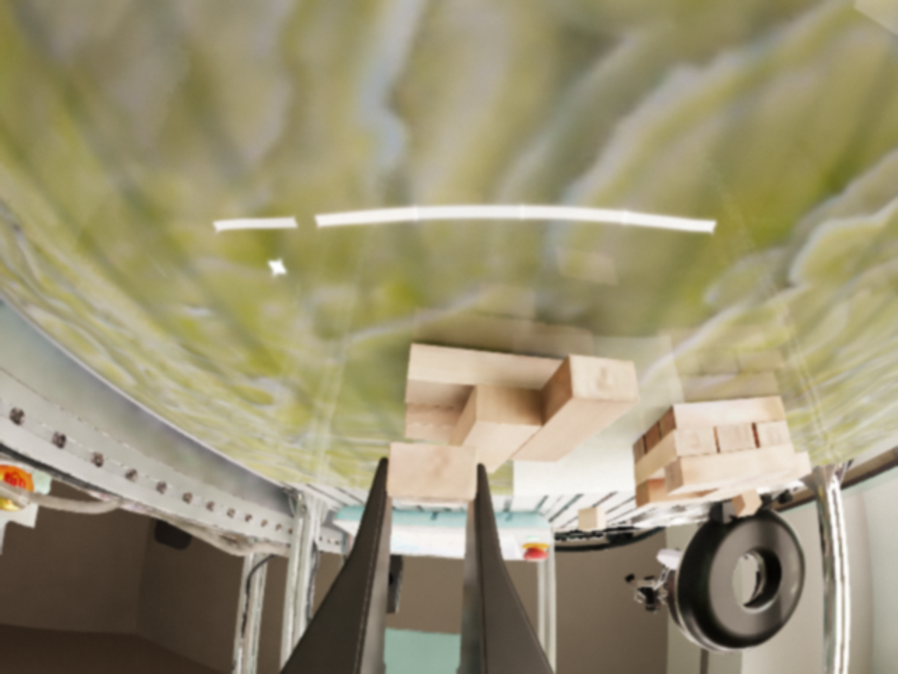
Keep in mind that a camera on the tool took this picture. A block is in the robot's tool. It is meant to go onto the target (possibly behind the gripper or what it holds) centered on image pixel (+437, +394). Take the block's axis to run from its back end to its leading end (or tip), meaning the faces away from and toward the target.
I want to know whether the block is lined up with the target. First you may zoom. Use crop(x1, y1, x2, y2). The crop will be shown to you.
crop(320, 350, 520, 550)
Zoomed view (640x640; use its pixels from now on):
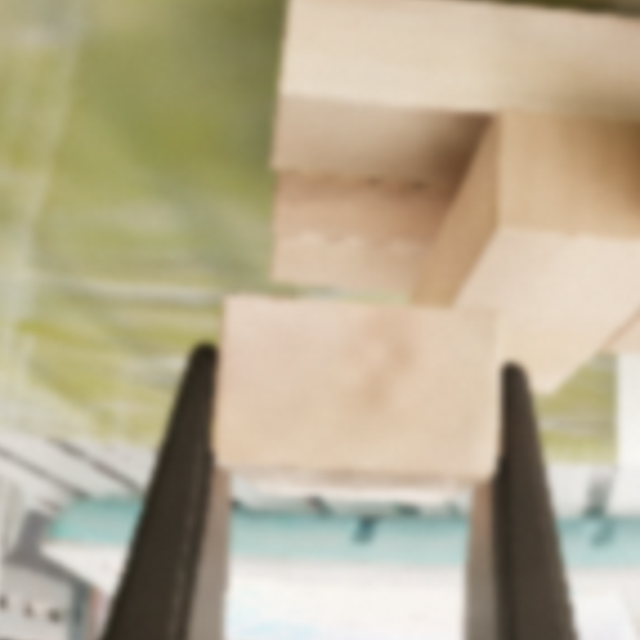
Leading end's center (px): (359, 359)
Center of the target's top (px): (374, 144)
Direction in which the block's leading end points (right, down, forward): [0.05, -0.90, 0.42]
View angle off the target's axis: 67°
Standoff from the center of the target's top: 26.9 mm
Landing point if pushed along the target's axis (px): (374, 143)
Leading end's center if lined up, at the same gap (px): (359, 360)

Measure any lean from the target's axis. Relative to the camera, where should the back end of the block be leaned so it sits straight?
Toward the camera

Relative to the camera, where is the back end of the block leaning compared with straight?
Away from the camera

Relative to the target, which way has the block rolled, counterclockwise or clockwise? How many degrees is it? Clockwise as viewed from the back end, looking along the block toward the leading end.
Counterclockwise, 5°
